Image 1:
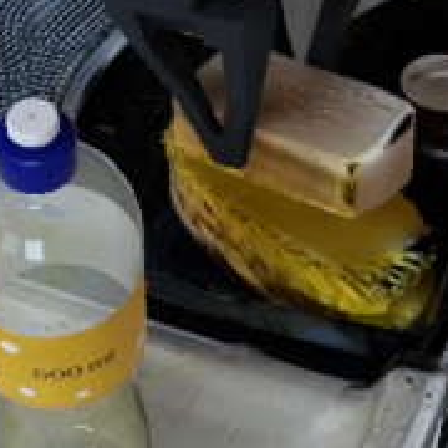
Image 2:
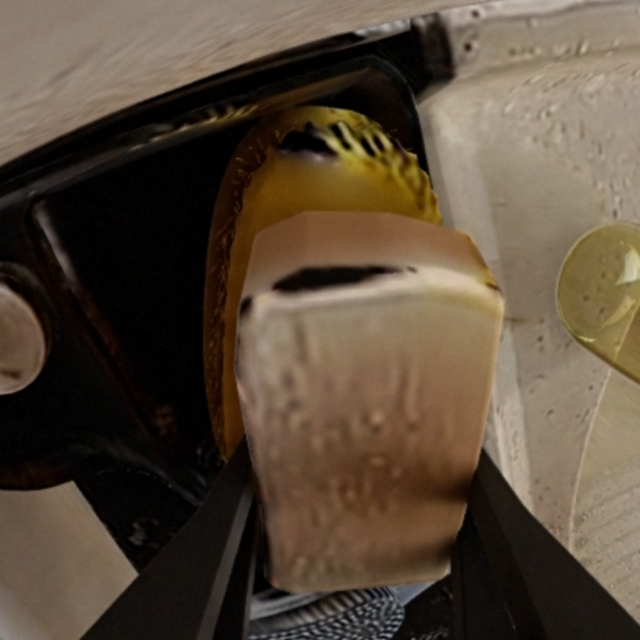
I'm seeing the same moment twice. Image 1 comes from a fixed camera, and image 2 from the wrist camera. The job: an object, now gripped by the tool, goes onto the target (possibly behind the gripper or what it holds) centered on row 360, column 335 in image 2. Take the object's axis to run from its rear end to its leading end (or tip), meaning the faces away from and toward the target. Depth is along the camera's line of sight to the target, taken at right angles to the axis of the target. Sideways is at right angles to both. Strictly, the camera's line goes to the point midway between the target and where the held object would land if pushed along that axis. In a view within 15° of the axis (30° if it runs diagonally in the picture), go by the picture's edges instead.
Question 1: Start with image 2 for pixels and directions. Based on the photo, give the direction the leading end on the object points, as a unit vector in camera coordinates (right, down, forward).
[0.02, -0.62, 0.78]
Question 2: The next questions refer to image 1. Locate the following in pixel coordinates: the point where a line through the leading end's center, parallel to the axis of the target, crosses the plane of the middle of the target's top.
[295, 185]
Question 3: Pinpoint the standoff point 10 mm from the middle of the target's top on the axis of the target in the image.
[295, 167]
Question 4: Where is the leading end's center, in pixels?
[296, 158]
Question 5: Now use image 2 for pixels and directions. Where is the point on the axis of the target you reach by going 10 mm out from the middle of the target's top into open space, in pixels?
[345, 377]
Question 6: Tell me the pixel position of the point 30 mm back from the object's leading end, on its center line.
[359, 480]
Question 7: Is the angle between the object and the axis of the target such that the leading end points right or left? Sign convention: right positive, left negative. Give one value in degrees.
18
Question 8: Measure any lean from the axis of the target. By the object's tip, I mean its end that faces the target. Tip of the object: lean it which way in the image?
Left
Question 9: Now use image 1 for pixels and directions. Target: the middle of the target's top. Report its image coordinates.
[294, 183]
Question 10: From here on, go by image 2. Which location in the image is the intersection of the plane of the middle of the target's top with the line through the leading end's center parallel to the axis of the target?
[339, 357]
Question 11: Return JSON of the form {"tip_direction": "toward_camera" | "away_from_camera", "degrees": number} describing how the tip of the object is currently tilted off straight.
{"tip_direction": "toward_camera", "degrees": 3}
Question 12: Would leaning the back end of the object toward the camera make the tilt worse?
No
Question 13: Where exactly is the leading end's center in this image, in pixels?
[356, 386]
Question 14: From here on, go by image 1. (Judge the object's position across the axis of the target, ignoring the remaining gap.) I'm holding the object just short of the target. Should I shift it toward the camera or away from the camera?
I should shift it away from the camera.
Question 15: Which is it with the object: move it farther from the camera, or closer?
Move it farther from the camera, 1.3 mm.
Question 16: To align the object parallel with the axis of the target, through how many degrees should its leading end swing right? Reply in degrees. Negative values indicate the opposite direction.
-1
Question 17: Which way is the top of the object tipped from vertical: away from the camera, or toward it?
away
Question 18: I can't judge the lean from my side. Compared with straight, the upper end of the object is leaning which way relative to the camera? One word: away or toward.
away
